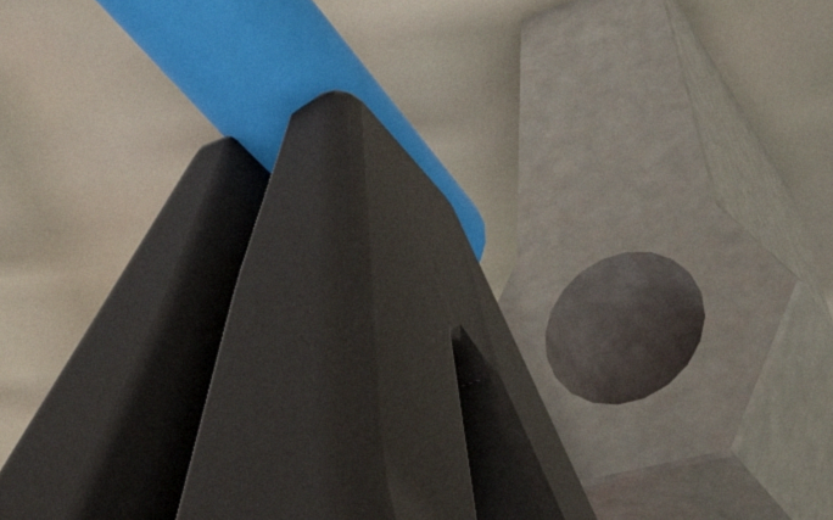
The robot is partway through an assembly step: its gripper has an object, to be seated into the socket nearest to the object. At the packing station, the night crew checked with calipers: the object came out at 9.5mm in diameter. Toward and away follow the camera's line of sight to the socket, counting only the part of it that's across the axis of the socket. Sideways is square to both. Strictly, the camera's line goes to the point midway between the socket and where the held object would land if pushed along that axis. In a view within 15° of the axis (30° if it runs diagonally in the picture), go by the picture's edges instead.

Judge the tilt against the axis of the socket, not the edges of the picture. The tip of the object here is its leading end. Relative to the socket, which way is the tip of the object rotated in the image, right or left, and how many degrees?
Left, 3 degrees
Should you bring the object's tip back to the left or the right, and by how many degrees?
The right, 3°
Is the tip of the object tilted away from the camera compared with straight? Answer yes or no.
yes
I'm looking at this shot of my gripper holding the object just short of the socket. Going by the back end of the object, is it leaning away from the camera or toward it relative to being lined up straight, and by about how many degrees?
Toward the camera, 5°
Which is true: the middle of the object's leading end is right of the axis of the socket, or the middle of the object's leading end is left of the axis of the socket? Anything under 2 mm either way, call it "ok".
Left
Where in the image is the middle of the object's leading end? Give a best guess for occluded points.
[428, 255]
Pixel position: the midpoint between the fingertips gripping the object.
[326, 168]
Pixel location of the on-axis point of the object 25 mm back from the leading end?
[249, 48]
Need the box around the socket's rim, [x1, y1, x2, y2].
[545, 252, 704, 403]
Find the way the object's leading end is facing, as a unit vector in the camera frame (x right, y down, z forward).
[0.46, 0.54, 0.71]
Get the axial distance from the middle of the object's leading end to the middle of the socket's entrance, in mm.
21 mm
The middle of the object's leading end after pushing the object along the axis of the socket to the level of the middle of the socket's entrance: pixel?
[553, 379]
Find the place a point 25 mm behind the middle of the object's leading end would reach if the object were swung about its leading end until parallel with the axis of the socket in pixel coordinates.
[219, 47]
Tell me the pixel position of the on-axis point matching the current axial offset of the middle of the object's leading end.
[505, 192]
